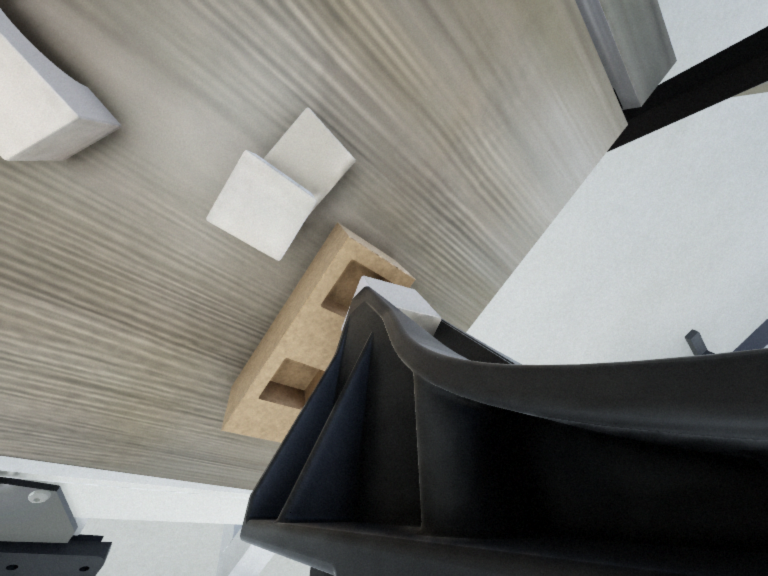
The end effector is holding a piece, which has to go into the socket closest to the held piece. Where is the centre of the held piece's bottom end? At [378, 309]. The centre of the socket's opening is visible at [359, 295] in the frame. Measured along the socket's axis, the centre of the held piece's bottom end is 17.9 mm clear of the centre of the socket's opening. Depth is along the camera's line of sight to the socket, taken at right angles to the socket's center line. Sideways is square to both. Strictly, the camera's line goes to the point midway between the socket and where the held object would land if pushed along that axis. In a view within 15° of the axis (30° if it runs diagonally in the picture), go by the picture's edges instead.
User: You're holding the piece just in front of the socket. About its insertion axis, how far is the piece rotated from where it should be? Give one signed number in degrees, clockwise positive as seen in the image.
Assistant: -14°
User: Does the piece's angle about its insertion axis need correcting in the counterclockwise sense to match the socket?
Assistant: No.
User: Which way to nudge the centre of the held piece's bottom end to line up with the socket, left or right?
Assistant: left
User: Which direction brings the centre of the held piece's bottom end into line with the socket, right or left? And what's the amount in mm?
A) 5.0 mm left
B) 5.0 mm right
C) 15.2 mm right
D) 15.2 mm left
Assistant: A
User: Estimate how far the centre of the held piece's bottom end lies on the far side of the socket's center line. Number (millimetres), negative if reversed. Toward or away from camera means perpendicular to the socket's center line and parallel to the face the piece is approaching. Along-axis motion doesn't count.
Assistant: 2.7
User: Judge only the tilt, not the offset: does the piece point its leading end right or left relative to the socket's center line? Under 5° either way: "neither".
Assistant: neither
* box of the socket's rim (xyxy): [319, 258, 396, 327]
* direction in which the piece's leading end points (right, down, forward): [-0.28, -0.39, 0.87]
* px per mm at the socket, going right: 1.9
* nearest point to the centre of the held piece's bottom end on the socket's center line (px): [367, 310]
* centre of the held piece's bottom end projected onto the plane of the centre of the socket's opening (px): [369, 294]
